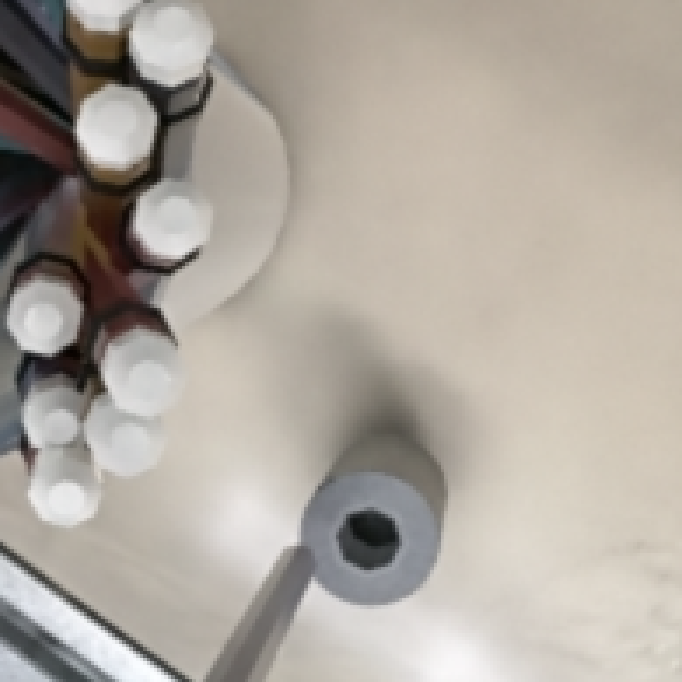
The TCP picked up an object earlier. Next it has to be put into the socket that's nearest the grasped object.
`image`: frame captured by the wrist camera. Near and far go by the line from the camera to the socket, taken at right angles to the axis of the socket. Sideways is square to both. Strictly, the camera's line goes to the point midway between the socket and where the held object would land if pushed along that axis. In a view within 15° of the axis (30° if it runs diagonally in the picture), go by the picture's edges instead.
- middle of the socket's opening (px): [368, 539]
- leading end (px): [298, 562]
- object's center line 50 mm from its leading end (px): [257, 637]
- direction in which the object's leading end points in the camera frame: [0.11, -0.15, 0.98]
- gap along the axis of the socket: 15.8 mm
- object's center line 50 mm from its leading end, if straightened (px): [245, 655]
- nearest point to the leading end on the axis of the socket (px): [360, 561]
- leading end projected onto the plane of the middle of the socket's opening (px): [310, 540]

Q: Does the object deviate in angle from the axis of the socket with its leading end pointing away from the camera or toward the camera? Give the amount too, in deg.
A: away, 4 deg

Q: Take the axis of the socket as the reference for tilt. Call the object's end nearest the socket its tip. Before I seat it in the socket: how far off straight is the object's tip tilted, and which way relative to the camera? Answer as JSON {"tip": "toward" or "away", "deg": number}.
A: {"tip": "away", "deg": 4}

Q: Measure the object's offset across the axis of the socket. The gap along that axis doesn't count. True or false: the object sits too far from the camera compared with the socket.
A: True

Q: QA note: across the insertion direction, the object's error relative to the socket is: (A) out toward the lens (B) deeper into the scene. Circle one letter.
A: B
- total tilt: 4 deg
